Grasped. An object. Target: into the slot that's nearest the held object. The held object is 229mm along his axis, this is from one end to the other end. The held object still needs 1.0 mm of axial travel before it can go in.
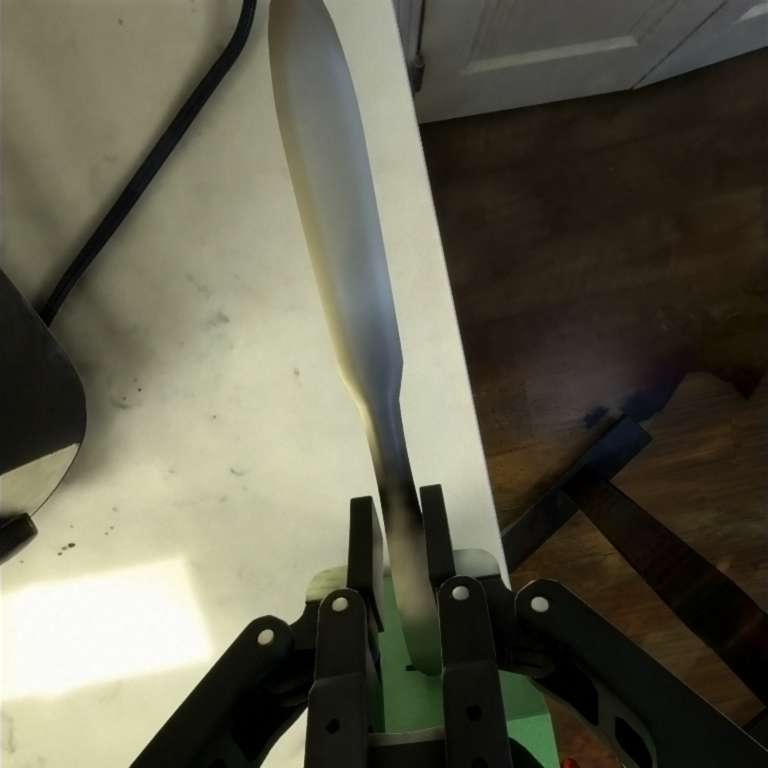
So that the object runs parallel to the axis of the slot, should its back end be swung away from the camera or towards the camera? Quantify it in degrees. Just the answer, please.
Away, 15.0 degrees
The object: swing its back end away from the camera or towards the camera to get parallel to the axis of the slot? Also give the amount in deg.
Away, 15.0 degrees
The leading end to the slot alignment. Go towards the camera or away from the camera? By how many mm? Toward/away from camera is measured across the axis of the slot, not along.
Away, 6.7 mm
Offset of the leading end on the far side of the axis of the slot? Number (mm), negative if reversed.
-6.7
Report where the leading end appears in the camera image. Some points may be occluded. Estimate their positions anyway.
(434, 673)
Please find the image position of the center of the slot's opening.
(427, 665)
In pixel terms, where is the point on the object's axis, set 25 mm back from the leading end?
(425, 627)
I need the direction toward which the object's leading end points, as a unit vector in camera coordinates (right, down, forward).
[0.18, 0.90, 0.39]
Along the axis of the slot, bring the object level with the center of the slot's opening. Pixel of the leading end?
(435, 675)
